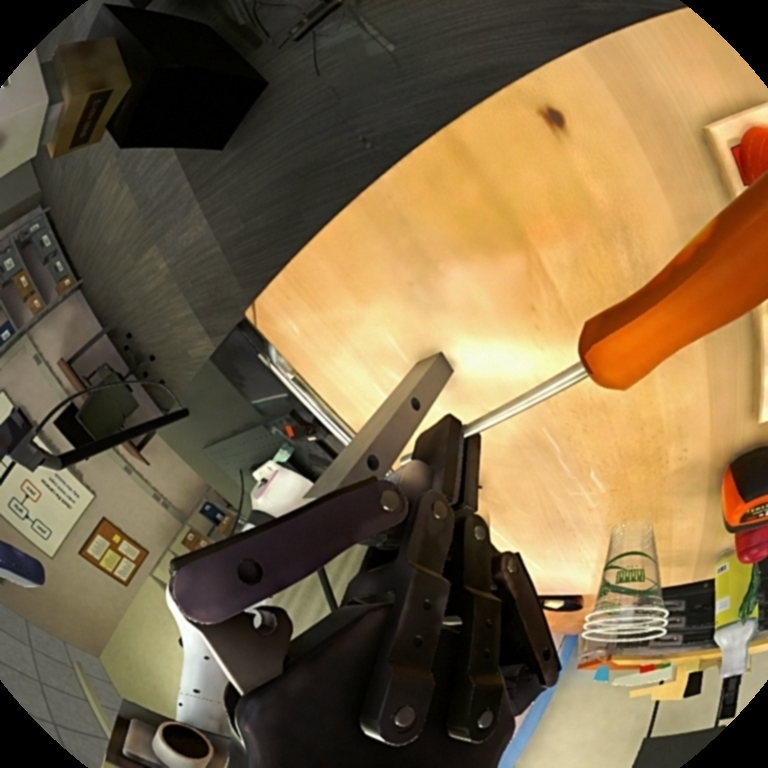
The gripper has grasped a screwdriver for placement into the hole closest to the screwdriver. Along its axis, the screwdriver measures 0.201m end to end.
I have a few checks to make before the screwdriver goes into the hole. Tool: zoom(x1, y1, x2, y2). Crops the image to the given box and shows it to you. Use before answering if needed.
zoom(350, 400, 450, 500)
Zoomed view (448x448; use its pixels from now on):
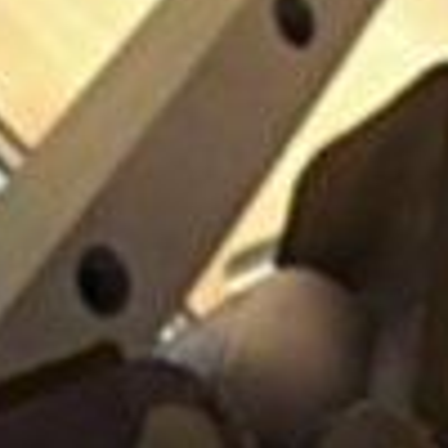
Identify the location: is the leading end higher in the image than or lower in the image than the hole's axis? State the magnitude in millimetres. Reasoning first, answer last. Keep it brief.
Leading end at [239, 276], hole at [103, 281]
Gap along the axis ≈ 22.3 mm
Pushed straight in, it lands at [95, 301]
Its miss has a component of 18.2 px toward the bottom of the picture
Scale that way ≈ 8.85 px/mm
Offset = 18.2 / 8.85 = 2.1 mm
So: 2.1 mm lower
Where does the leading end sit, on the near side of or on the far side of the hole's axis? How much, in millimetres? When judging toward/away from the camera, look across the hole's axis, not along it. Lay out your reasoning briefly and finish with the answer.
Leading end at [239, 276], hole at [103, 281]
Gap along the axis ≈ 22.3 mm
Pushed straight in, it lands at [95, 301]
Its miss has a component of 11.6 px to the near side
Scale that way ≈ 6.67 px/mm
Offset = 11.6 / 6.67 = 1.7 mm
So: 1.7 mm to the near side
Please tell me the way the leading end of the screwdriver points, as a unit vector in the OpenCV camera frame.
[-0.54, 0.46, 0.70]
